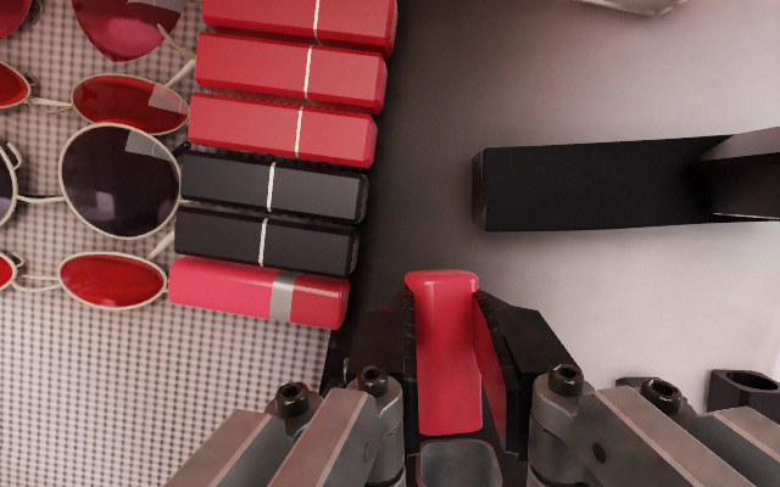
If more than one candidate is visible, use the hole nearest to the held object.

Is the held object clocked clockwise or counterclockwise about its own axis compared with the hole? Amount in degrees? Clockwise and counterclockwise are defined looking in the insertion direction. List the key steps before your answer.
Across its leading end, its midline runs from (412, 420) to (475, 414)
Matched to the hole, that would run from (411, 417) to (477, 417)
So it's rolled about 12° counterclockwise
Final answer: Counterclockwise, 12°
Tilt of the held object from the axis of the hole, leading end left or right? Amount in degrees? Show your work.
Leading end at (444, 417)
30 mm back along its center line: (441, 323)
If it were straight, that would be at (440, 326)
The difference has a component of 1.2 px right
At about 3.25 px/mm, that's 1.2 / 3.25 = 0.4 mm
Its rear end leans asin(0.4 / 30) = 1° that way, so its leading end points left
Final answer: Left, 1°
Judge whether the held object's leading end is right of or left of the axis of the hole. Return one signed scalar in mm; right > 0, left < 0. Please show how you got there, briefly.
Leading end at (444, 417), hole at (456, 463)
Gap along the axis ≈ 15.6 mm
Pushed straight in, it lands at (446, 463)
Its miss has a component of 10.5 px left
Scale that way ≈ 3.17 px/mm
Offset = 10.5 / 3.17 = 3.3 mm
Final answer: -3.3
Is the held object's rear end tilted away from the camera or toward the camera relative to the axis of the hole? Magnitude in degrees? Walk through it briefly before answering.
If it were straight, the held object would be seen about 59° from end-on
It's seen about 65° from end-on
Its rear end leans 65 - 59 = 6° away from the camera, so its leading end points toward the camera
Final answer: Away, 6°
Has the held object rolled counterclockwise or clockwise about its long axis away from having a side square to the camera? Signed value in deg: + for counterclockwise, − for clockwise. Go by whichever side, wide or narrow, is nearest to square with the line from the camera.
+14
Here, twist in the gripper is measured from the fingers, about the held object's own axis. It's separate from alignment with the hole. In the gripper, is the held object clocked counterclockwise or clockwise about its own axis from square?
Counterclockwise
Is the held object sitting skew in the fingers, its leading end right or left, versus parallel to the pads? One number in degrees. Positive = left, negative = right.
0
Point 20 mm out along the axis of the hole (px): (454, 404)
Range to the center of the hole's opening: 14.7 cm
